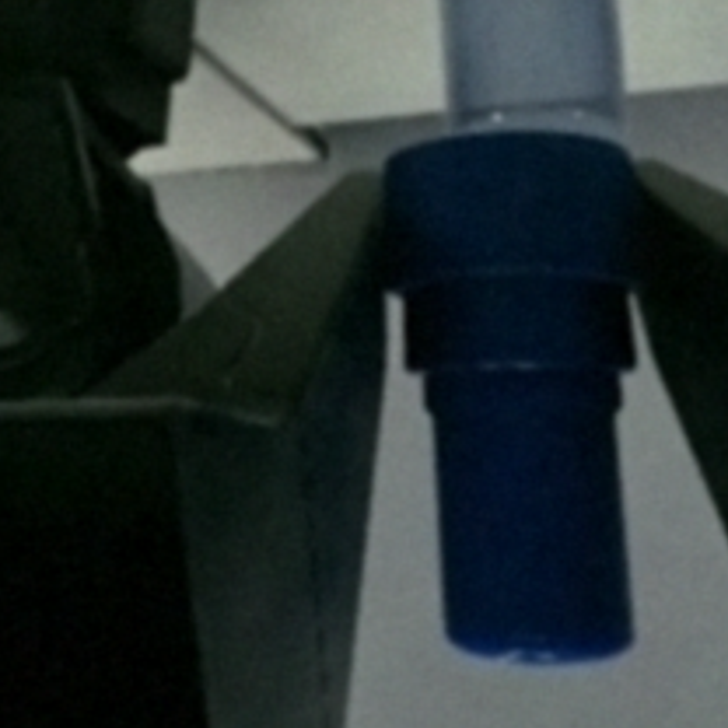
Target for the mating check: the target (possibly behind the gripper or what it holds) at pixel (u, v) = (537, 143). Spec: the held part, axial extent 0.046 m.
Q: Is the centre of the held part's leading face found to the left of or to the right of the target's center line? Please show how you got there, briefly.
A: Leading end at (504, 163), target at (537, 143)
Gap along the axis ≈ 2.8 mm
Pushed straight on, it lands at (502, 140)
Its miss has a component of 34.6 px to the left
Scale that way ≈ 8.82 px/mm
Offset = 34.6 / 8.82 = 3.9 mm
Answer: Left
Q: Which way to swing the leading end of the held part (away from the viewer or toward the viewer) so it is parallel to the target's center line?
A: Away
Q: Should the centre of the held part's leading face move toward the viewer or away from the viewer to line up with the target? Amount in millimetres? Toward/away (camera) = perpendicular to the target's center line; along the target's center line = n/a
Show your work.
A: Leading end at (504, 163), target at (537, 143)
Gap along the axis ≈ 2.8 mm
Pushed straight on, it lands at (502, 140)
Its miss has a component of 4.6 px toward the viewer
Scale that way ≈ 2.69 px/mm
Offset = 4.6 / 2.69 = 1.7 mm
Answer: Away, 1.7 mm
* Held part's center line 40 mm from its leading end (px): (534, 580)
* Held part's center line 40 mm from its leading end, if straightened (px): (530, 582)
